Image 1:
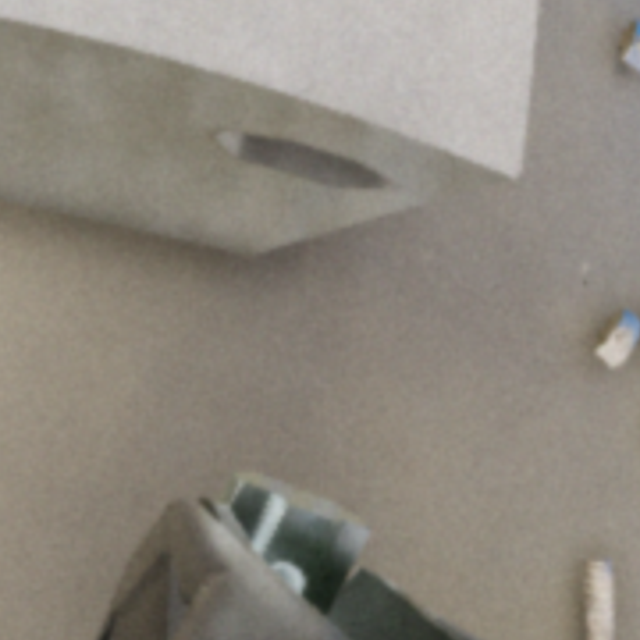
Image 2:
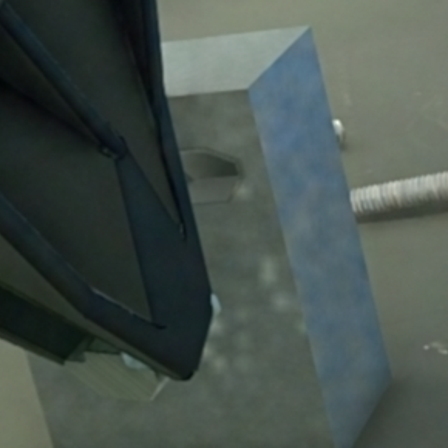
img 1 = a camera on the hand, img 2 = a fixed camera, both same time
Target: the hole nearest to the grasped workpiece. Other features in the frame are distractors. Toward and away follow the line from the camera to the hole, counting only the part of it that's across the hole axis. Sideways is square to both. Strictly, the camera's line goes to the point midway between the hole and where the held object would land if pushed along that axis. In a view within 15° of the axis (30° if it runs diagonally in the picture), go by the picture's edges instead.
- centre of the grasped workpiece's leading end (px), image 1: (302, 498)
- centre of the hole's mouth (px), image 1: (304, 162)
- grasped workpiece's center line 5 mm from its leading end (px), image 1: (284, 534)
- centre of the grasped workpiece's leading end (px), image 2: (175, 301)
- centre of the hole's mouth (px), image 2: (191, 176)
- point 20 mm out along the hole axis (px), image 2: (147, 222)
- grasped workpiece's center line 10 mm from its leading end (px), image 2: (143, 339)
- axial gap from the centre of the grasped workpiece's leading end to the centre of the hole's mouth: 36 mm
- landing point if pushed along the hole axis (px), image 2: (252, 212)
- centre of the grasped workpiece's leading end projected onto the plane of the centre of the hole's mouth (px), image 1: (357, 201)

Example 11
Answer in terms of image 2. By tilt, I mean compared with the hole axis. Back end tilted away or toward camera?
away

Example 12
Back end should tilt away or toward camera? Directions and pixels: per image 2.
toward

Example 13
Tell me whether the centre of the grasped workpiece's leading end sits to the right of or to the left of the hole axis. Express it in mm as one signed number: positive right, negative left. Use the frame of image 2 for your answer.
13
